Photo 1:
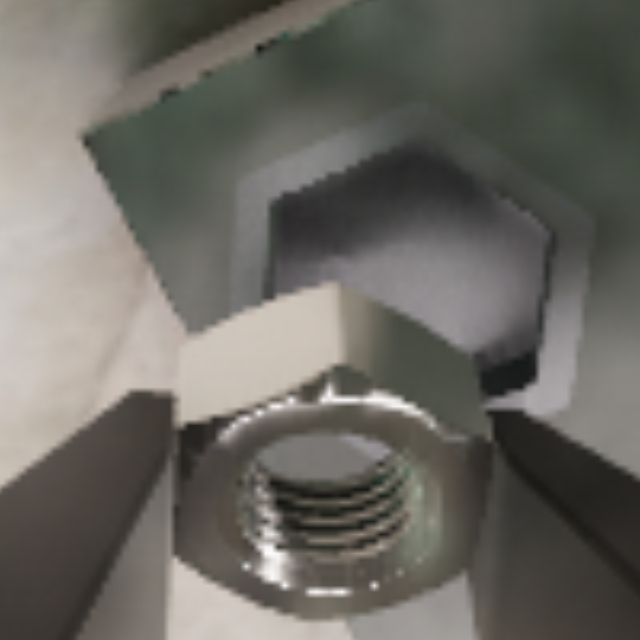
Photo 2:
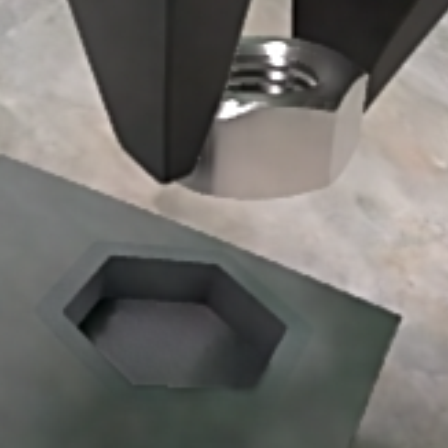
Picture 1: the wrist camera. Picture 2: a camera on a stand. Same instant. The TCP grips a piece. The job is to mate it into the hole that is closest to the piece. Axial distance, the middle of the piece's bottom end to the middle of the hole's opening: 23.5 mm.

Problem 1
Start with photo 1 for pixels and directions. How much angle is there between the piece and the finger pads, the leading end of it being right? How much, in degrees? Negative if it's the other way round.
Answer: 0.2
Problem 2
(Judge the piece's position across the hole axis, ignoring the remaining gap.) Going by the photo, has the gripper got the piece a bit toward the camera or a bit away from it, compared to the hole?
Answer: A bit away from the camera, 1 mm.
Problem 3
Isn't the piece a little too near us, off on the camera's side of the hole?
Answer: No
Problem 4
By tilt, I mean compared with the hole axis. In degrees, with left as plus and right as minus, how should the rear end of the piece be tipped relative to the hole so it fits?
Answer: +10.7°
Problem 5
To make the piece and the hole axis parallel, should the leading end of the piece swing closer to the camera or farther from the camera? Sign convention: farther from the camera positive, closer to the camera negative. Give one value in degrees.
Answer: 10.4
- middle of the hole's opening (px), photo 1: [402, 293]
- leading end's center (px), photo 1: [320, 406]
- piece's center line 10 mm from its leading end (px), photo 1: [326, 490]
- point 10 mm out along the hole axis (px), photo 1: [396, 336]
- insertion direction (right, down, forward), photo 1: [0.22, -0.34, 0.92]
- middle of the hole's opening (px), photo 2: [178, 318]
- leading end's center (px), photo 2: [253, 158]
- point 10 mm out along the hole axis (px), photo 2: [196, 257]
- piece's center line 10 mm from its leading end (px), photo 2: [258, 85]
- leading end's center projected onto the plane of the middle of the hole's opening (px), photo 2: [204, 304]
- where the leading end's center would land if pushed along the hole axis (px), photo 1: [346, 294]
